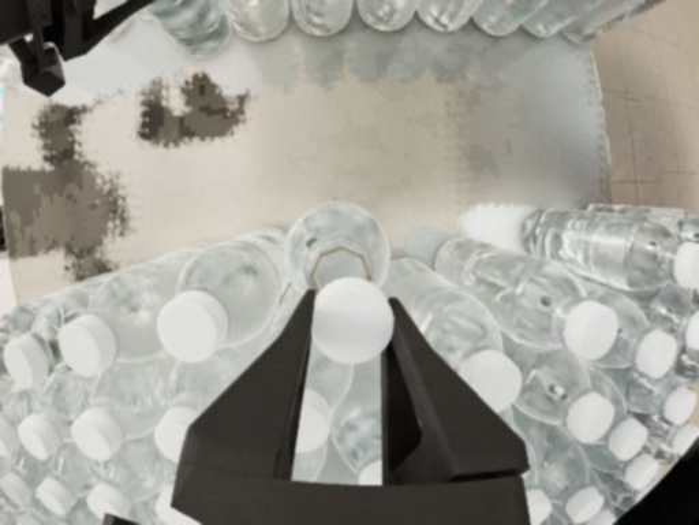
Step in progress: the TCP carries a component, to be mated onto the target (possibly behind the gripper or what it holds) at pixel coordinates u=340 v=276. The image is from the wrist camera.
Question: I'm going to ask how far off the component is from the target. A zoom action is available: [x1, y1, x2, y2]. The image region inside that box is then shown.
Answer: [220, 200, 460, 440]
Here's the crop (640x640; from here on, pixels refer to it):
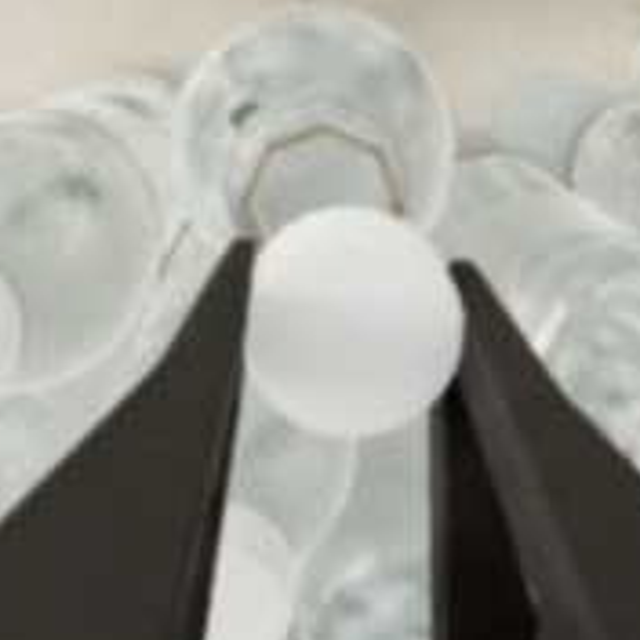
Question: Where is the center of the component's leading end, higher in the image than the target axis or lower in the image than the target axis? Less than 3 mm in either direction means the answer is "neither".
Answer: lower
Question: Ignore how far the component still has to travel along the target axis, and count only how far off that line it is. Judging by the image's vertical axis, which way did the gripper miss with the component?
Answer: Down
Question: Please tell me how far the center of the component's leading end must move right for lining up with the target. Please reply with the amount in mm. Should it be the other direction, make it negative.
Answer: -3
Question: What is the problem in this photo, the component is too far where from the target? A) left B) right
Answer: B
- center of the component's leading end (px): (347, 306)
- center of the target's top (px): (321, 205)
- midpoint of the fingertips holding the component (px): (348, 277)
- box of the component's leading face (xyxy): [244, 205, 448, 401]
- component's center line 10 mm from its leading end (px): (352, 328)
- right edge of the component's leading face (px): (448, 304)
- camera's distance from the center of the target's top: 13.1 cm
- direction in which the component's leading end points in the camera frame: [-0.07, -0.13, 0.99]
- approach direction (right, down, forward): [-0.06, -0.16, 0.98]
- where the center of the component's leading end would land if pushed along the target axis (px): (345, 297)
